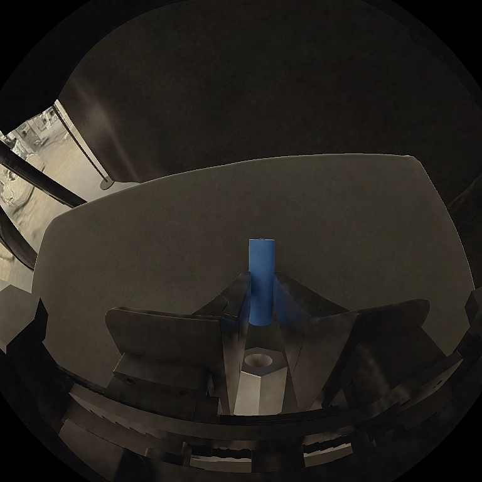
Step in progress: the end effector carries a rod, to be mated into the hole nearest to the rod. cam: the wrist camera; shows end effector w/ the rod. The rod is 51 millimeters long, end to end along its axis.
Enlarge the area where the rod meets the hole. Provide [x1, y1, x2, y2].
[180, 210, 360, 390]
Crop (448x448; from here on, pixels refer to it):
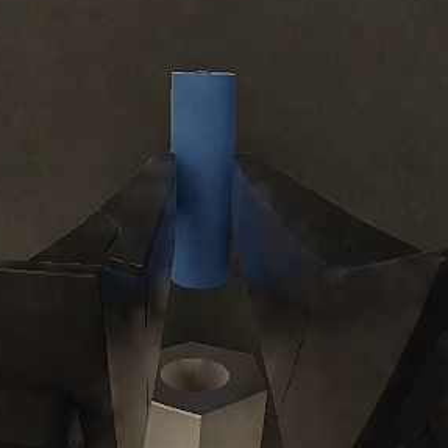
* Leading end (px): (199, 279)
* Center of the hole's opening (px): (195, 374)
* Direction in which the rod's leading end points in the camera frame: [0.00, 1.00, 0.05]
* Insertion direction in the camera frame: [-0.01, 1.00, -0.06]
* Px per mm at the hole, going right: 4.2
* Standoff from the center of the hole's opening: 22.0 mm
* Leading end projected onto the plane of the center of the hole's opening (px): (196, 356)
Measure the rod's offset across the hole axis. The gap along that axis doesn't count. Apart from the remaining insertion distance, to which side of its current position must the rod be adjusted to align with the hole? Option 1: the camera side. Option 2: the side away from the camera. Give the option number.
1
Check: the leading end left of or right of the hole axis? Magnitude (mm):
0.2 mm right
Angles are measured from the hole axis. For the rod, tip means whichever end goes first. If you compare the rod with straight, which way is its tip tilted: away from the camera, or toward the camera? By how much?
Away from the camera, 6 degrees
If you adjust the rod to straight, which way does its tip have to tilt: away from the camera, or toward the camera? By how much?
Toward the camera, 6 degrees
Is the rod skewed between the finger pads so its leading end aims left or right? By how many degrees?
0 degrees
